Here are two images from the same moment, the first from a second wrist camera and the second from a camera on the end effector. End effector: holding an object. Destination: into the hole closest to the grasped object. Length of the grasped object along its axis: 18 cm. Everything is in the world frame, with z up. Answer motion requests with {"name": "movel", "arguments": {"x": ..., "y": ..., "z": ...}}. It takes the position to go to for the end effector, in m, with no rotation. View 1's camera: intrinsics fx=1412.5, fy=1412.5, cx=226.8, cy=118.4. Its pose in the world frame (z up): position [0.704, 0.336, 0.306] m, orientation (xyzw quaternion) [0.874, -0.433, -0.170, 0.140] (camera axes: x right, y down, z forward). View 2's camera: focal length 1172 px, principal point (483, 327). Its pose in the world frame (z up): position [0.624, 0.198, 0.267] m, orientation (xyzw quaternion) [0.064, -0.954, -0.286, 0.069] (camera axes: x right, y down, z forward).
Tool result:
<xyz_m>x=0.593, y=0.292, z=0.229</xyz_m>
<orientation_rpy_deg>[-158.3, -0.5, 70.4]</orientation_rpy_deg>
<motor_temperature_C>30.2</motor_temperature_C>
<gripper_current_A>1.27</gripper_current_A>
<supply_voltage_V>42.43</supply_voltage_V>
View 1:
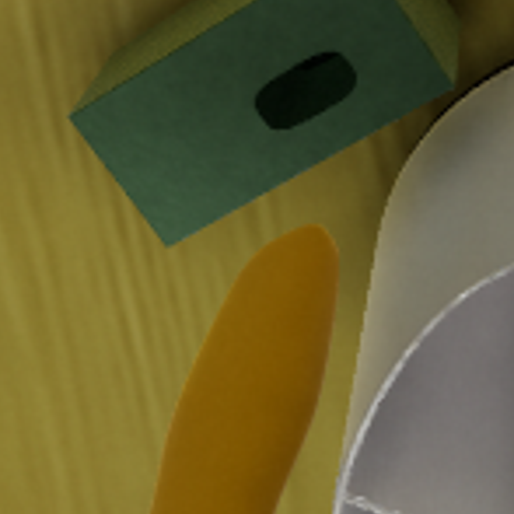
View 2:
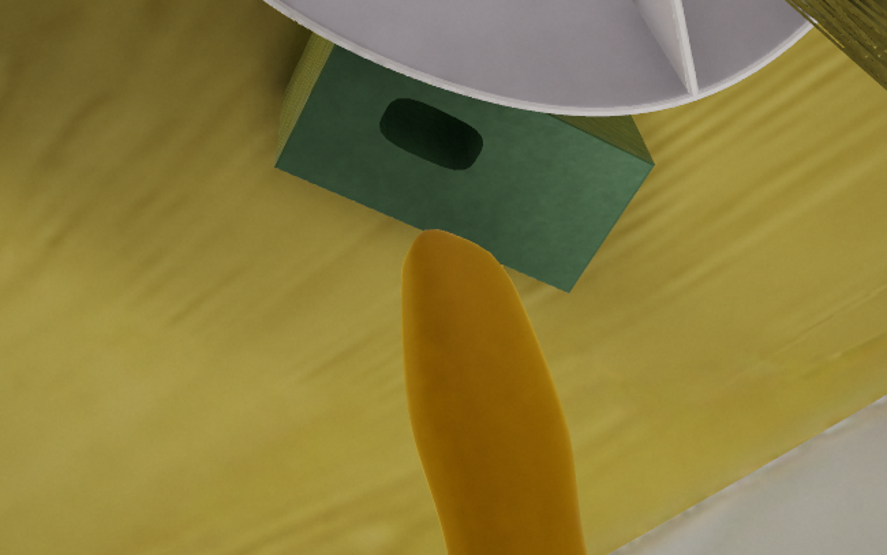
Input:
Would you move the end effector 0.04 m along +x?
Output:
{"name": "movel", "arguments": {"x": 0.633, "y": 0.292, "z": 0.229}}

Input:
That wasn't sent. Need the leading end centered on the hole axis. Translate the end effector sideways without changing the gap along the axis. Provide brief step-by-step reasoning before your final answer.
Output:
Now at x=0.593, y=0.292, z=0.229
Move by x=-0.001, y=0.007, z=0.000
x: 0.593 - 0.001 = 0.592
y: 0.292 + 0.007 = 0.299
z: 0.229 + 0.000 = 0.229
Answer: {"name": "movel", "arguments": {"x": 0.592, "y": 0.299, "z": 0.229}}
